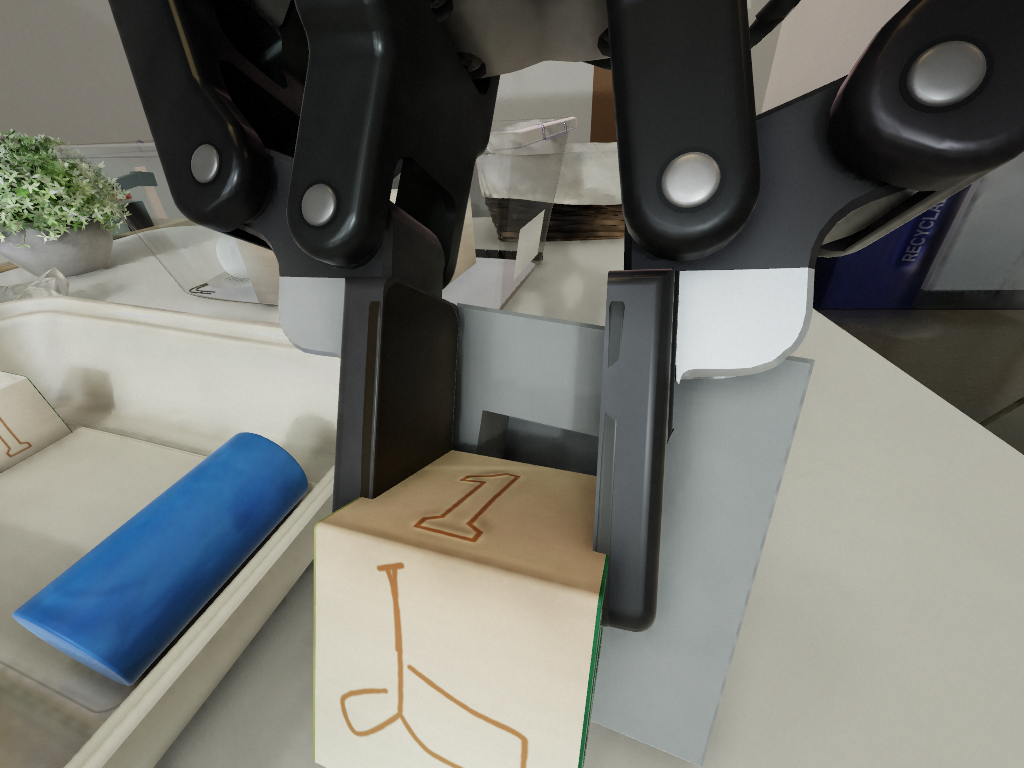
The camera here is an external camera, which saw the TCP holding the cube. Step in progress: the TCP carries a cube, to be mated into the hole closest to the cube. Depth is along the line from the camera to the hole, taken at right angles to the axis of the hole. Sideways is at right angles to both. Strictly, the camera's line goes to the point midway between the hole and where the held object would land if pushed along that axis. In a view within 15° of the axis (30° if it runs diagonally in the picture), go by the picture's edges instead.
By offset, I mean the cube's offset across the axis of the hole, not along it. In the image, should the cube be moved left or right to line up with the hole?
Right

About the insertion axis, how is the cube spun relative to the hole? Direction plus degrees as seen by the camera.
CCW 4°

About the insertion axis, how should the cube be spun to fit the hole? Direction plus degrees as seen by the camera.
CW 4°

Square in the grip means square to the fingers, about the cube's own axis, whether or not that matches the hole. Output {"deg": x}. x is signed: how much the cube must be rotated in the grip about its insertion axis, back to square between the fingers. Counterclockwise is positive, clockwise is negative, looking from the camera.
{"deg": 3}

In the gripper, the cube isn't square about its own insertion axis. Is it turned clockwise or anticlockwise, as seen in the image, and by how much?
clockwise, 3°

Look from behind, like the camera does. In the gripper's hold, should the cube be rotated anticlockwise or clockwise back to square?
It should be rotated anticlockwise by 3 degrees.

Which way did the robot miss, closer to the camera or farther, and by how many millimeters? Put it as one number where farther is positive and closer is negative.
+6 mm
